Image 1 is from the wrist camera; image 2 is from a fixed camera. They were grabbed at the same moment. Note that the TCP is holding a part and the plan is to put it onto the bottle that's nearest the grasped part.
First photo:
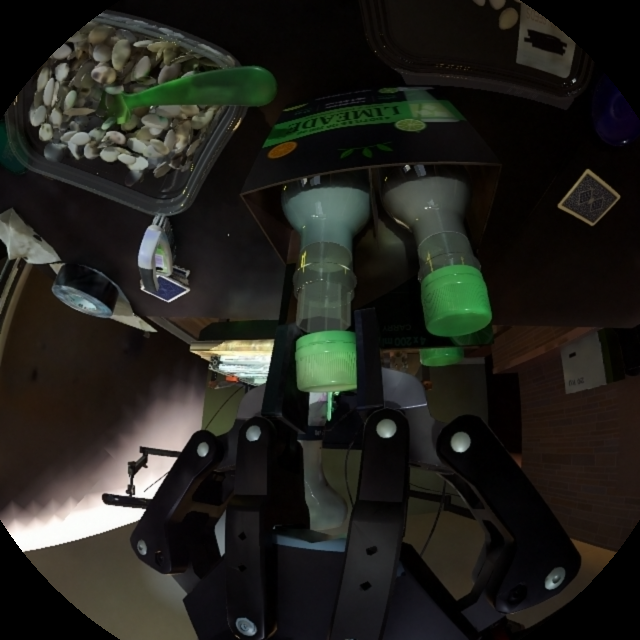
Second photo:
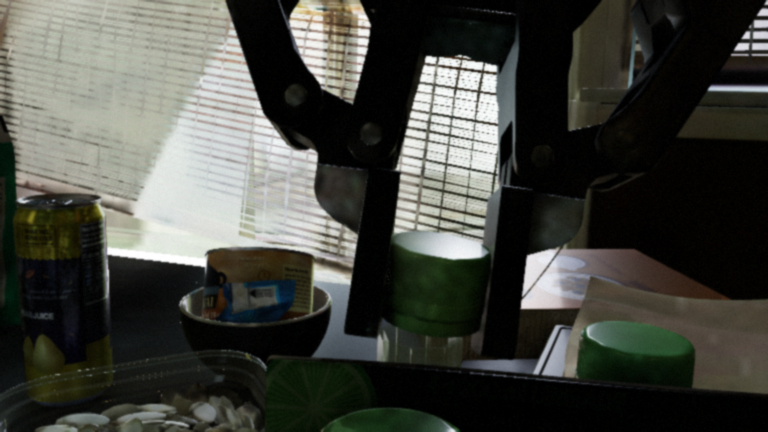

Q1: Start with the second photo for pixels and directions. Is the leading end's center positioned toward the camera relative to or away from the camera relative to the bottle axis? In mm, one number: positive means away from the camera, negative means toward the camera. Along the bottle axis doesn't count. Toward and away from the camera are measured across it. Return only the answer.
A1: -2.3
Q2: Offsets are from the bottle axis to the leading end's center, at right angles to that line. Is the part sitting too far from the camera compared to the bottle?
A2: No
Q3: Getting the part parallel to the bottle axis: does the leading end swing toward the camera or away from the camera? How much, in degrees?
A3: 2° toward
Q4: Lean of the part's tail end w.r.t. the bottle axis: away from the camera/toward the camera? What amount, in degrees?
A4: 2° toward
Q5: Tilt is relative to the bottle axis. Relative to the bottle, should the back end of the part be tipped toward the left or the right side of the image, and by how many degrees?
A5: Toward the left side, 5 degrees
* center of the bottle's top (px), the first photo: (322, 325)
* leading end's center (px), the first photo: (329, 341)
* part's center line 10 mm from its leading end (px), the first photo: (331, 367)
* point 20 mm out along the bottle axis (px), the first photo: (320, 378)
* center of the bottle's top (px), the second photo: (419, 334)
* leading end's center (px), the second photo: (429, 315)
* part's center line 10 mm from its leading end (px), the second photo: (435, 276)
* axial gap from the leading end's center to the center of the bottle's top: 5.6 mm
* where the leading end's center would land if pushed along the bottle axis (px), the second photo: (428, 338)
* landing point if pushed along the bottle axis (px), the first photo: (330, 327)
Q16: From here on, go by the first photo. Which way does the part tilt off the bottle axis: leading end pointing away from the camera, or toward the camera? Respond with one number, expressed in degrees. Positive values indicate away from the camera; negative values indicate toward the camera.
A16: -1
